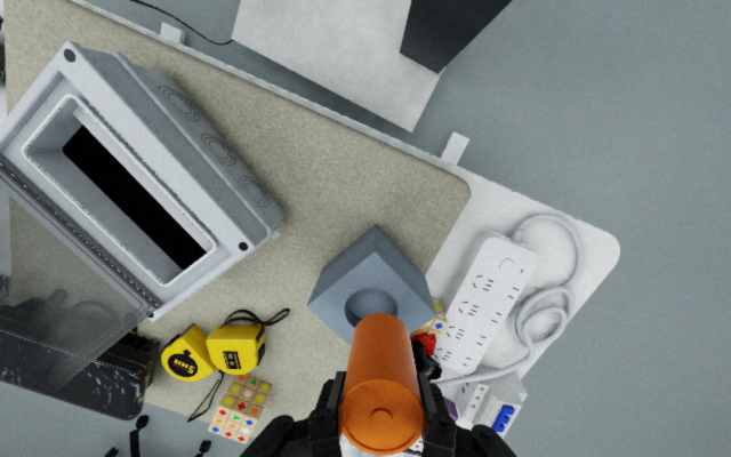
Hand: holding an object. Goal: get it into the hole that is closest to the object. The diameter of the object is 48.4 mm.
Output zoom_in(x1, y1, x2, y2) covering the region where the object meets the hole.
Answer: zoom_in(290, 227, 520, 457)
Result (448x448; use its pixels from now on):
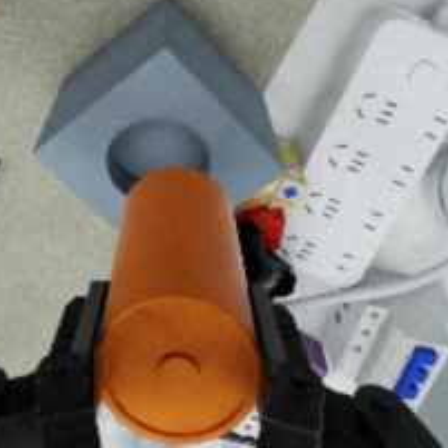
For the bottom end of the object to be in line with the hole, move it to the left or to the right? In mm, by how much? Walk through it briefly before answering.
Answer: Leading end at [177, 218], hole at [158, 163]
Gap along the axis ≈ 37.9 mm
Pushed straight in, it lands at [177, 164]
Its miss has a component of 19.6 px to the right
Scale that way ≈ 1.99 px/mm
Offset = 19.6 / 1.99 = 9.8 mm
=> Left, 9.8 mm
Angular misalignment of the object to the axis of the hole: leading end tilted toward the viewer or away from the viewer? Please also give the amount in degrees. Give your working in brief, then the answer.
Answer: If it were straight, the object would be seen about 41° from end-on
It's seen about 31° from end-on
Its back end leans 41 - 31 = 10° toward the viewer, so its leading end points away from the viewer
=> Away, 10°
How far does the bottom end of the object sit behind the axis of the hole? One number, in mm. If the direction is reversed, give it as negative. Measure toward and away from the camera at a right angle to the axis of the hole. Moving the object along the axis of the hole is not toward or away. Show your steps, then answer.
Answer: Leading end at [177, 218], hole at [158, 163]
Gap along the axis ≈ 37.9 mm
Pushed straight in, it lands at [177, 164]
Its miss has a component of 0.4 px toward the viewer
Scale that way ≈ 1.67 px/mm
Offset = 0.4 / 1.67 = 0.2 mm
=> -0.2
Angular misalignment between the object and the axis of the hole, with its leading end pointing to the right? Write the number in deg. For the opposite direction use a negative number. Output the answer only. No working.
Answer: 0
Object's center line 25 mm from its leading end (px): [177, 253]
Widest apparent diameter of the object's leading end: 111 px
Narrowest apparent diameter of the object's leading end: 102 px
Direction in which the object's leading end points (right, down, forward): [0.06, -0.16, 0.99]
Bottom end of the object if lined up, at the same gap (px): [155, 217]
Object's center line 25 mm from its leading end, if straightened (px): [177, 263]
